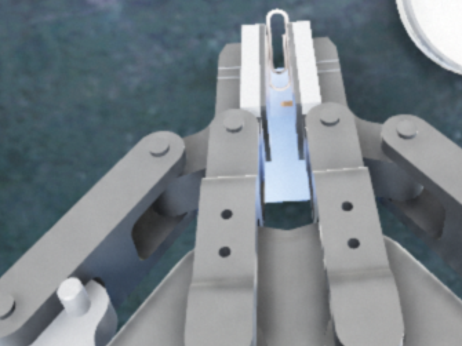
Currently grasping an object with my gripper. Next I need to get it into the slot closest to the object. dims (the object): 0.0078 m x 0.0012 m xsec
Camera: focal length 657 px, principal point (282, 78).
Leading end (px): (280, 91)
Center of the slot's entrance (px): (296, 103)
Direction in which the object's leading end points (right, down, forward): [0.06, 0.87, 0.50]
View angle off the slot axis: 57.1°
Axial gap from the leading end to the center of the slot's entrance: 7 mm
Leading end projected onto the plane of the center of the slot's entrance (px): (281, 110)
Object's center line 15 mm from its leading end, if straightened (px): (278, 49)

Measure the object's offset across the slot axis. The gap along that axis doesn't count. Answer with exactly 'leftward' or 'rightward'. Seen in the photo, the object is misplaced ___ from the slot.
leftward

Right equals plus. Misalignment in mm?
-5 mm

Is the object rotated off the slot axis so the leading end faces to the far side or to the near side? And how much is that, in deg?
Near side, 0.9°

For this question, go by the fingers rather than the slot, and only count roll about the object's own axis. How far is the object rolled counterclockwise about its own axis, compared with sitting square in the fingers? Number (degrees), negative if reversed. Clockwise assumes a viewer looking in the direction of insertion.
-0.2

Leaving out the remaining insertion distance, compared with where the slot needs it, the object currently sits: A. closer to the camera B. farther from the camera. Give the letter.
A

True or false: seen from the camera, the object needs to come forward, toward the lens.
False

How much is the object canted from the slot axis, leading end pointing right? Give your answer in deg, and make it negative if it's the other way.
1.1
